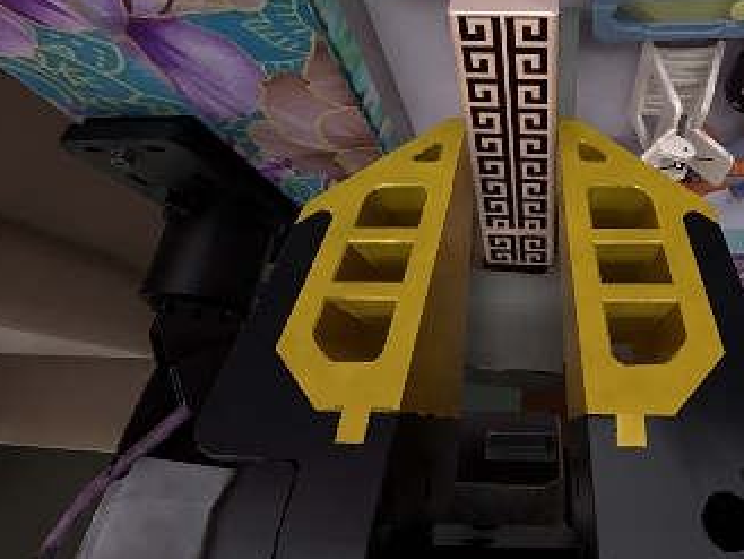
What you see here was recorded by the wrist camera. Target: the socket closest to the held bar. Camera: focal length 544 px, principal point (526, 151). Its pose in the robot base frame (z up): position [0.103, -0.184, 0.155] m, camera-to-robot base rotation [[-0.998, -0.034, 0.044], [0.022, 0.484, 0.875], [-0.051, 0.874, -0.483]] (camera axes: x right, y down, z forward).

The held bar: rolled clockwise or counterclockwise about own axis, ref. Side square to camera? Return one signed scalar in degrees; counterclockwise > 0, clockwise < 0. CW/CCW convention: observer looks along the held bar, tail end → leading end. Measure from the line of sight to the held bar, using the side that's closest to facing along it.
-7

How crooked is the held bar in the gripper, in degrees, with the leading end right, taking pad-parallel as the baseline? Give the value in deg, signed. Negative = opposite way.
0

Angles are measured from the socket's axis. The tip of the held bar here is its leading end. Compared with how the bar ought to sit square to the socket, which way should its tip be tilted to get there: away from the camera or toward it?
Away from the camera

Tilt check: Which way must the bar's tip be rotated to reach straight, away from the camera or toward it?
The tip must be rotated 12° away from the camera.

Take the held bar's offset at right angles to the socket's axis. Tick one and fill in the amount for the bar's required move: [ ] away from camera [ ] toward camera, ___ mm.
Away from camera, 2 mm

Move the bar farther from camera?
Yes

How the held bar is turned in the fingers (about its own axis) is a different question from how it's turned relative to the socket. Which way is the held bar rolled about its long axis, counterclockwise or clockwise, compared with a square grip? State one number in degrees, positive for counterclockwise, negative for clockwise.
-2

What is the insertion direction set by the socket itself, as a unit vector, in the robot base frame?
[0.00, 1.00, 0.00]

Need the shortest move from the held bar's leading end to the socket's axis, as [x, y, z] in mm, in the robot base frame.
[2.4, 0.0, -1.2]

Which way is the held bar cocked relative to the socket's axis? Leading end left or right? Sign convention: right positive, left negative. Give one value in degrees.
-1

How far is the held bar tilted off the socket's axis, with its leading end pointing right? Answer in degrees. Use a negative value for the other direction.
-1

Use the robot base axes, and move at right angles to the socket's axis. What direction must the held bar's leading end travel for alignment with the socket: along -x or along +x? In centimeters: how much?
0.2 cm +x

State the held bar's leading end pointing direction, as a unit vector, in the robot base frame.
[-0.01, 0.98, 0.21]

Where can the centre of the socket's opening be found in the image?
(512, 245)

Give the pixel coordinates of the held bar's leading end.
(520, 246)

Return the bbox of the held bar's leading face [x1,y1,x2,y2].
[485, 225, 552, 267]

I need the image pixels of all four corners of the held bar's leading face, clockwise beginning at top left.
(490, 225), (552, 228), (551, 267), (485, 264)

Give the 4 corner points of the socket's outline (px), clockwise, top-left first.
(478, 217), (551, 222), (547, 274), (472, 269)

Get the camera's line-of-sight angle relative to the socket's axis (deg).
19

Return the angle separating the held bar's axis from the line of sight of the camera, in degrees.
32

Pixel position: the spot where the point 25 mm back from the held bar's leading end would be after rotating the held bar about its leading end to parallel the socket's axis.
(516, 211)

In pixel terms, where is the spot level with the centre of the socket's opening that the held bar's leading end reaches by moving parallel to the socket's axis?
(520, 249)

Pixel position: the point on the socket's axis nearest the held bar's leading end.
(511, 241)
